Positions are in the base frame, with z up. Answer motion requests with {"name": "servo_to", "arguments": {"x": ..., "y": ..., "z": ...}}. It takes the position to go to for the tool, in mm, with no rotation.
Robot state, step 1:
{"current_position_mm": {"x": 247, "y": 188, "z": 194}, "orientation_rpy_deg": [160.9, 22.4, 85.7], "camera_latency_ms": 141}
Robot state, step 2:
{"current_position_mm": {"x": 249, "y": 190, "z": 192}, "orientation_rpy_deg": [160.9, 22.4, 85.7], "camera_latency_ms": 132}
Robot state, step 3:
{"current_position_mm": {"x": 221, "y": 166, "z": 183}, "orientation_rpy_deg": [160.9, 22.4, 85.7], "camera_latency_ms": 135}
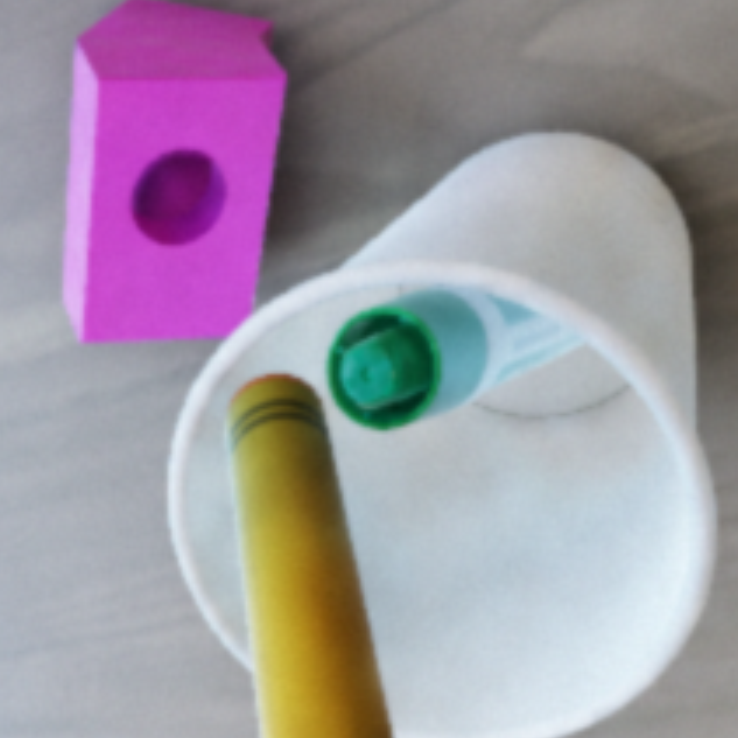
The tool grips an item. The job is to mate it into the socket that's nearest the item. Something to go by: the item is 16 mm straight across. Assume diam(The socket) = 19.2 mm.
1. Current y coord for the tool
166
